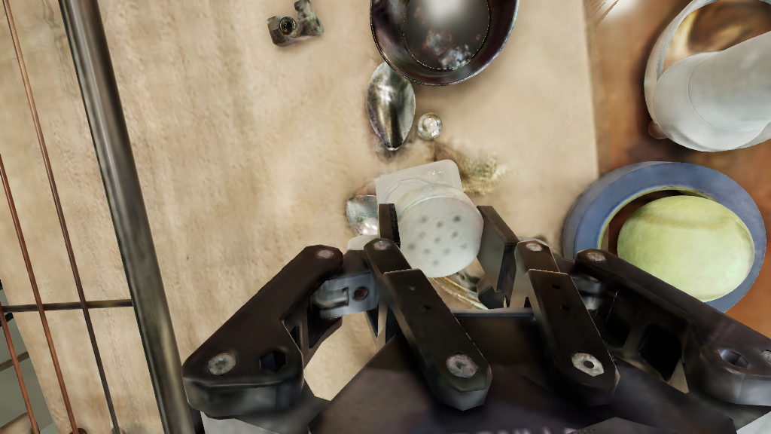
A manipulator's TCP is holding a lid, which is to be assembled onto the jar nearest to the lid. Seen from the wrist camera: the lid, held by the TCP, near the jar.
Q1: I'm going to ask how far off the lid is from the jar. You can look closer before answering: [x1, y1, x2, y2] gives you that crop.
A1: [340, 110, 550, 320]
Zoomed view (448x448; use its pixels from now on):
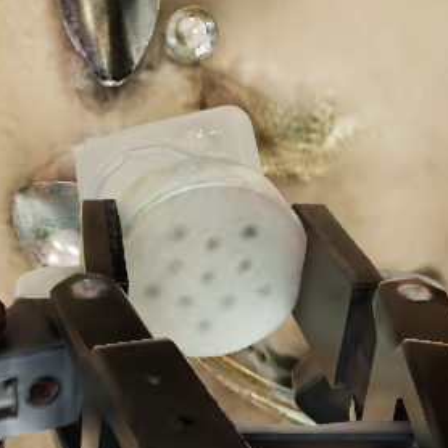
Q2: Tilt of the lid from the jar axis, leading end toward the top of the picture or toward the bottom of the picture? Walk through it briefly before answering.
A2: Leading end at (195, 241)
10 mm back along its center line: (204, 261)
If it were straight, that would be at (191, 251)
The difference has a component of 10.5 px toward the bottom of the picture
At about 4.74 px/mm, that's 10.5 / 4.74 = 2.2 mm
Its rear end leans asin(2.2 / 10) = 13° that way, so its leading end points toward the top of the picture
Answer: Up
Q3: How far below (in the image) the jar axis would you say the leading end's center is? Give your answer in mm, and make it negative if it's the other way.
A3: 2.1
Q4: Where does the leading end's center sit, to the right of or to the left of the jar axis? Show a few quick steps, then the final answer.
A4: Leading end at (195, 241), jar at (153, 222)
Gap along the axis ≈ 9.8 mm
Pushed straight on, it lands at (200, 233)
Its miss has a component of 46.7 px right
Scale that way ≈ 4.35 px/mm
Offset = 46.7 / 4.35 = 10.7 mm
Answer: Right
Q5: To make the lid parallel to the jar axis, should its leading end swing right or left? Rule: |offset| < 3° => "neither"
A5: Right
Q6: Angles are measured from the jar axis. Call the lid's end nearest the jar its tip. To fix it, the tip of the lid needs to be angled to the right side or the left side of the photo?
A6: It needs to be angled to the right side.
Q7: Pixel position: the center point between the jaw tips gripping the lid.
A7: (198, 243)
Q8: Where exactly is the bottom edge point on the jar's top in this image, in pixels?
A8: (152, 296)
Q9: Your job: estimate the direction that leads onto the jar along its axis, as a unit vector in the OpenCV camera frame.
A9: [0.21, -0.18, 0.96]
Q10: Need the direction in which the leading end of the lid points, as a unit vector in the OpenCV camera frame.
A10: [-0.06, -0.40, 0.92]
